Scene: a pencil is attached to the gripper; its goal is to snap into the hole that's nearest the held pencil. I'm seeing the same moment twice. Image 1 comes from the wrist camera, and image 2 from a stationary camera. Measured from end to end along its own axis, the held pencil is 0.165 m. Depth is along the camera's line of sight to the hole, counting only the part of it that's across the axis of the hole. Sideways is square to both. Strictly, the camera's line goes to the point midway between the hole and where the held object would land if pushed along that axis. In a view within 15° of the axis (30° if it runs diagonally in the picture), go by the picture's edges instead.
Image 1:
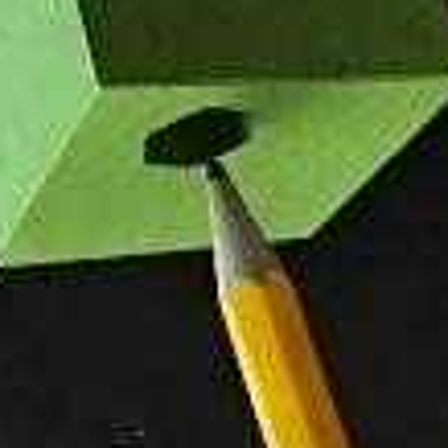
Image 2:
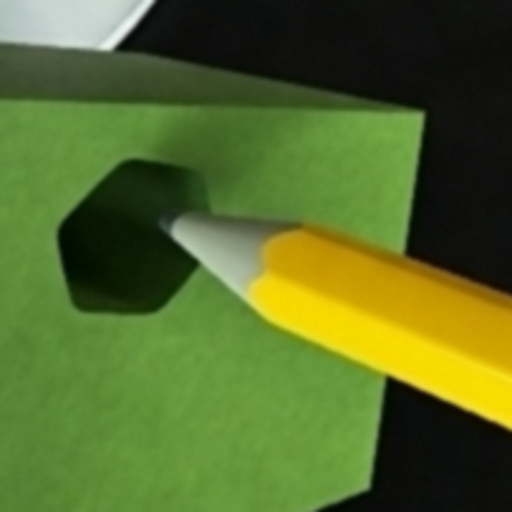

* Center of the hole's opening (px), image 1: x=200, y=138
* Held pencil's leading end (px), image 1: x=212, y=160
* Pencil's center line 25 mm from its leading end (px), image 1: x=286, y=384
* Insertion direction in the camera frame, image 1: [-0.30, -0.85, 0.43]
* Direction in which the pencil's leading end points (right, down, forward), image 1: [-0.32, -0.89, 0.34]
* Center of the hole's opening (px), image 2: x=141, y=237
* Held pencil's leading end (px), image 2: x=165, y=218
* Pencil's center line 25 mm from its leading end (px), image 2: x=404, y=315
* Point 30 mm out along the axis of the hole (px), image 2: x=407, y=330
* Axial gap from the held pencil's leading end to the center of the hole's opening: 4.0 mm
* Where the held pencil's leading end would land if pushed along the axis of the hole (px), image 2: x=135, y=208
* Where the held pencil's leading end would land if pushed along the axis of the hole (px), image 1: x=201, y=127
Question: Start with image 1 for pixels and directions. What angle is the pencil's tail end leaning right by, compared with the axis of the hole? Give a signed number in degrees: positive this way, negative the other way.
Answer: 1
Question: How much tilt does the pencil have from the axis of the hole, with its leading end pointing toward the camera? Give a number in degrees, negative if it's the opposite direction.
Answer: 6
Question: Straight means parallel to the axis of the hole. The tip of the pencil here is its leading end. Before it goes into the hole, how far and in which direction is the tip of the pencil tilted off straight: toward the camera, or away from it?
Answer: 6° toward the camera
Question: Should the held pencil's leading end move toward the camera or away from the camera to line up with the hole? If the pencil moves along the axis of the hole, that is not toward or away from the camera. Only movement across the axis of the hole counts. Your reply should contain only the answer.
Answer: Away
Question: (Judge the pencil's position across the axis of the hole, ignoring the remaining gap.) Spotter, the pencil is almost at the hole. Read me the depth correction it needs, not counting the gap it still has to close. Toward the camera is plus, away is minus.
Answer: -2.6 mm
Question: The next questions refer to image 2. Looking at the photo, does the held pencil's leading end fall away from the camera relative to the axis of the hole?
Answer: No
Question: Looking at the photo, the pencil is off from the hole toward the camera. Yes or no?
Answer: Yes
